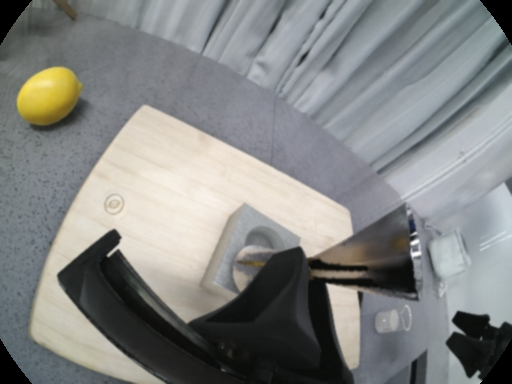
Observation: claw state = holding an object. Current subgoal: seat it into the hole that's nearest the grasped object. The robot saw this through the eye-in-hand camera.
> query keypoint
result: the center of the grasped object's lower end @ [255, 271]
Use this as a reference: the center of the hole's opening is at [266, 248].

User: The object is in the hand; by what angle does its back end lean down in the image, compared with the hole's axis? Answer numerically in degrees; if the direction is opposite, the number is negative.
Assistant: 11.0
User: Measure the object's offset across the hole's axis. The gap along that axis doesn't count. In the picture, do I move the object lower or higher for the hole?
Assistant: Move it higher in the picture.
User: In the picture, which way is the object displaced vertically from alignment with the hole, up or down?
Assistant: Down
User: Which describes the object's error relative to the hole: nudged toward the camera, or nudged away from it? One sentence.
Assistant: It's nudged toward the camera.
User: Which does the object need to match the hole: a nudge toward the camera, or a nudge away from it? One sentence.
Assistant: It needs a nudge away from the camera.
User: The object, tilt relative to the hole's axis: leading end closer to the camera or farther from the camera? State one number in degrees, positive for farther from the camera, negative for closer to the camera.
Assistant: -5.1
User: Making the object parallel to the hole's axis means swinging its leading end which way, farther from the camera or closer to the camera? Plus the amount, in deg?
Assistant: 5.1° farther
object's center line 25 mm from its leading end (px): [279, 270]
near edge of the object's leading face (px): [234, 280]
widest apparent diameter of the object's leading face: 53 px
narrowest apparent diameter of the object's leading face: 41 px
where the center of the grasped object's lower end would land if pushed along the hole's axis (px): [251, 272]
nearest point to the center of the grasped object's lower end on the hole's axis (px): [270, 247]
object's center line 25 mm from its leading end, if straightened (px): [274, 265]
